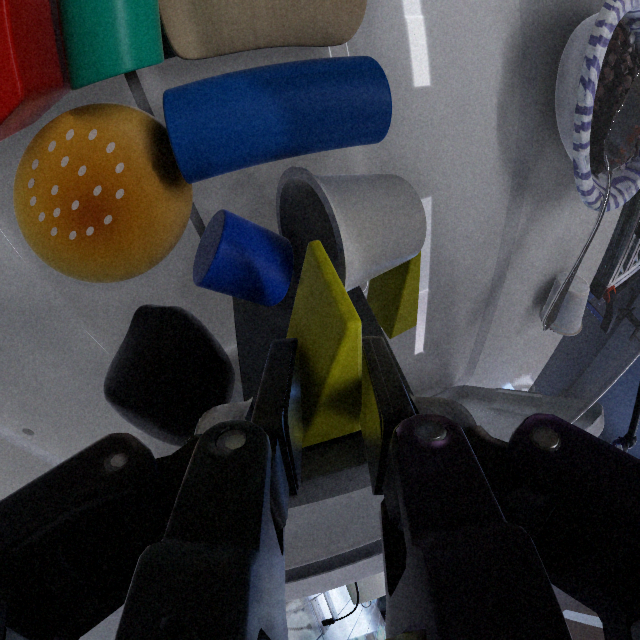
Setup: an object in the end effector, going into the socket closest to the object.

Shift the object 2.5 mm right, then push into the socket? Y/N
Yes. It's already straight, so go ahead.
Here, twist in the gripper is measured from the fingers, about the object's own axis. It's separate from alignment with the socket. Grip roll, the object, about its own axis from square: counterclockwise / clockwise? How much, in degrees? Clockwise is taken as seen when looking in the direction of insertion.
Counterclockwise, 13 degrees
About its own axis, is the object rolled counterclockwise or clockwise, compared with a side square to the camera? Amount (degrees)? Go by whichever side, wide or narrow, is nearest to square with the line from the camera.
Counterclockwise, 2 degrees
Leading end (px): [317, 398]
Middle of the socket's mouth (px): [325, 399]
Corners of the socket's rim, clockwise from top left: [284, 369], [343, 352], [373, 432], [304, 452]
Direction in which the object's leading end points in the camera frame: [0.13, 0.68, 0.73]
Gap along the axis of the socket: 1.5 mm
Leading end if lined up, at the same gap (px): [325, 397]
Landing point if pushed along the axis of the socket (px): [318, 400]
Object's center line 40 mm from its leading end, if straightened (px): [293, 314]
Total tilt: 2 degrees
